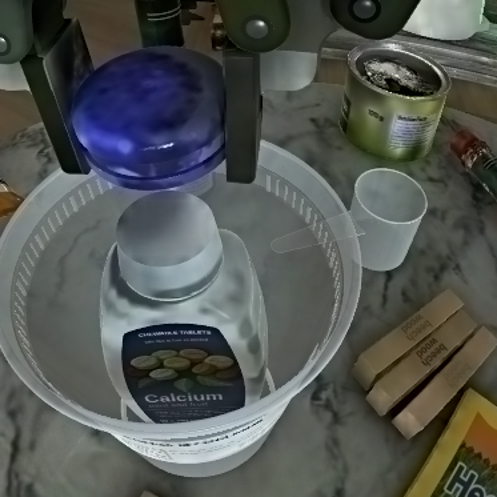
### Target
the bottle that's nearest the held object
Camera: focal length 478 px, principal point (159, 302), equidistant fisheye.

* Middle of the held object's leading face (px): (159, 131)
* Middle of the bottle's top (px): (164, 225)
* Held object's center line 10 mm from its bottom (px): (153, 102)
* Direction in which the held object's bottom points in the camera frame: [0.16, 0.44, 0.89]
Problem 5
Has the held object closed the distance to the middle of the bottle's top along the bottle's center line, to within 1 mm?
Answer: No
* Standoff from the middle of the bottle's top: 33.0 mm
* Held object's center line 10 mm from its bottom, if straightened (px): (153, 100)
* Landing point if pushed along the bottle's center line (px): (174, 216)
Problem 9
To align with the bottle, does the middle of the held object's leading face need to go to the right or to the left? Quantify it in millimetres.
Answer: 3.4 mm left
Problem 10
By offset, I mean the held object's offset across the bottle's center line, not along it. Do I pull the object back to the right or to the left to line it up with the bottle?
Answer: left
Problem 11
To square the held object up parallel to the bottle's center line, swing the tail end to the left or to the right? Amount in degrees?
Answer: 2 degrees right
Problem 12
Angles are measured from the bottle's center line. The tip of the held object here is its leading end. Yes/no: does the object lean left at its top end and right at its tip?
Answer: yes
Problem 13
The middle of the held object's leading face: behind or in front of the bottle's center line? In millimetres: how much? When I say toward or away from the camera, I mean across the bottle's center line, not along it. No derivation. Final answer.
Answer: 3.2 mm behind
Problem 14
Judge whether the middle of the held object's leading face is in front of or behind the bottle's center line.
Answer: Behind
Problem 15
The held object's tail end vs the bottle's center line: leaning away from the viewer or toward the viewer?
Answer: Toward
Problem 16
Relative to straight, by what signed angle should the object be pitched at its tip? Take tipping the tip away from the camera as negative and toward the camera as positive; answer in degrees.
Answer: +5°
